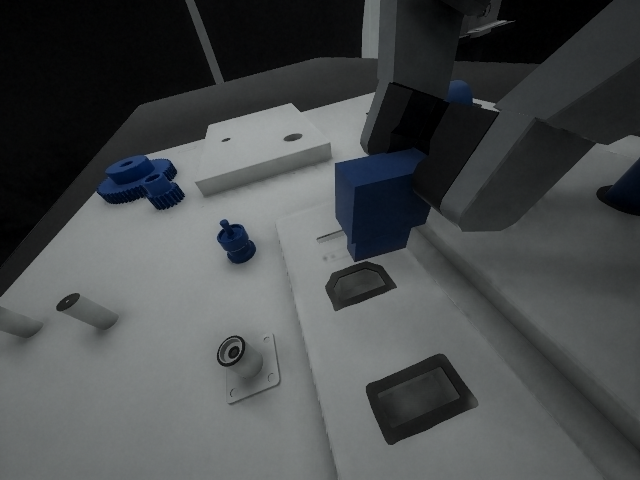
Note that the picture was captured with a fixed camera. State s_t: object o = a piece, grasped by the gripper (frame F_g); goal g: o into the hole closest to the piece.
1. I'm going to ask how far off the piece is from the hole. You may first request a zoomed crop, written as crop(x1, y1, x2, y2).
crop(240, 150, 450, 360)
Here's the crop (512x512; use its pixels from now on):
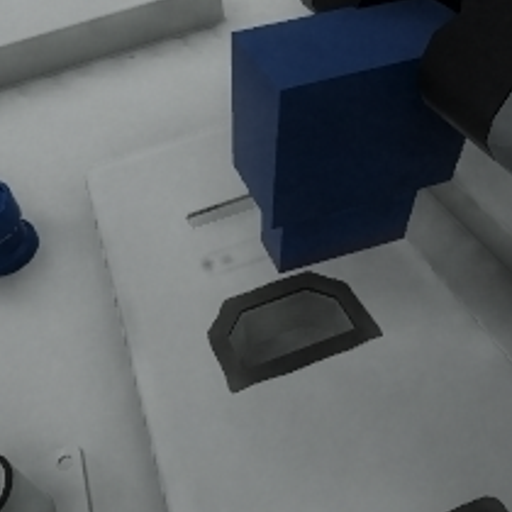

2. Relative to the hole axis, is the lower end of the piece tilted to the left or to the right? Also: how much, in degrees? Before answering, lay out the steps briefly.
Lower end at (327, 234)
20 mm back along its center line: (349, 98)
If it were straight, that would be at (332, 103)
The difference has a component of 17.4 px to the right
At about 10.17 px/mm, that's 17.4 / 10.17 = 1.7 mm
Its rear end leans asin(1.7 / 20) = 5° that way, so its lower end points to the left
Answer: Left, 5°

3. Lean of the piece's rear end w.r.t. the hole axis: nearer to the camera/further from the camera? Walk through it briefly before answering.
If it were straight, the piece would be seen about 42° from end-on
It's seen about 45° from end-on
Its rear end leans 45 - 42 = 3° further from the camera, so its lower end points nearer to the camera
Answer: Further

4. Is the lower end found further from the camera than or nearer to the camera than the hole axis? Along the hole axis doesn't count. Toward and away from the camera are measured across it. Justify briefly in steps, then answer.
Lower end at (327, 234), hole at (286, 322)
Gap along the axis ≈ 18.6 mm
Pushed straight in, it lands at (325, 314)
Its miss has a component of 8.9 px further from the camera
Scale that way ≈ 5.53 px/mm
Offset = 8.9 / 5.53 = 1.6 mm
Answer: Further
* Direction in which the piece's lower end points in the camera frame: [0.07, 0.72, 0.69]
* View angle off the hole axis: 32°
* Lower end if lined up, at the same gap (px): (281, 244)
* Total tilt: 6°
